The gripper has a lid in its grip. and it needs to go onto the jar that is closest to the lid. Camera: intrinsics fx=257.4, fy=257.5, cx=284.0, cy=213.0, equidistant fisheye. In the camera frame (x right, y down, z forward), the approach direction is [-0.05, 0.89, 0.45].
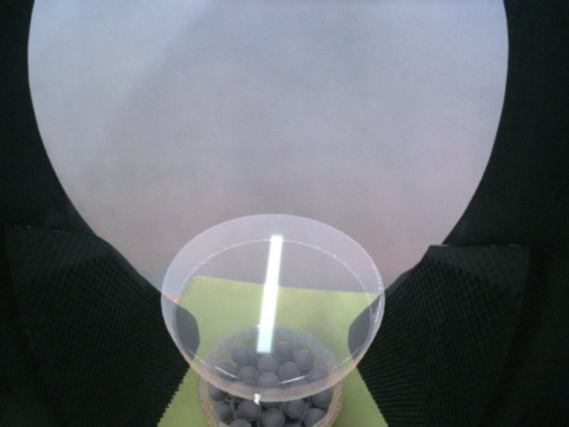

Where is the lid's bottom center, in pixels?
(272, 302)

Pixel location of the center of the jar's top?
(270, 376)

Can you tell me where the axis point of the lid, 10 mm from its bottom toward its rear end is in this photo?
(272, 279)

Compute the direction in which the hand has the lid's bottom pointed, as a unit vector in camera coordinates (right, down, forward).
[-0.03, 0.84, 0.54]

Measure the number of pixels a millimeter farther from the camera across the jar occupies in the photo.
2.3

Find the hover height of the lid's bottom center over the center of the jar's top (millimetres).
34.2 mm

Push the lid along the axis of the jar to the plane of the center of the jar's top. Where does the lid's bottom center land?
(271, 361)

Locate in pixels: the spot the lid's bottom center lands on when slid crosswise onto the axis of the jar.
(272, 320)

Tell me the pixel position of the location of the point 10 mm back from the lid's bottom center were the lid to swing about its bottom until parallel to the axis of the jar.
(273, 277)

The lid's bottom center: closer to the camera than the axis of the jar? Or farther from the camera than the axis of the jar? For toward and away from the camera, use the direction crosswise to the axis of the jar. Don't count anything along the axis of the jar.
Farther

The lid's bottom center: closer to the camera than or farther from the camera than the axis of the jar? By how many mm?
Farther, 7.0 mm

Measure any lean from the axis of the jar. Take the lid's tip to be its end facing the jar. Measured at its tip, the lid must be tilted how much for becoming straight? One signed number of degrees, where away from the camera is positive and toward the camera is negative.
-6°

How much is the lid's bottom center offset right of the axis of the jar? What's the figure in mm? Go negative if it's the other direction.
0.1
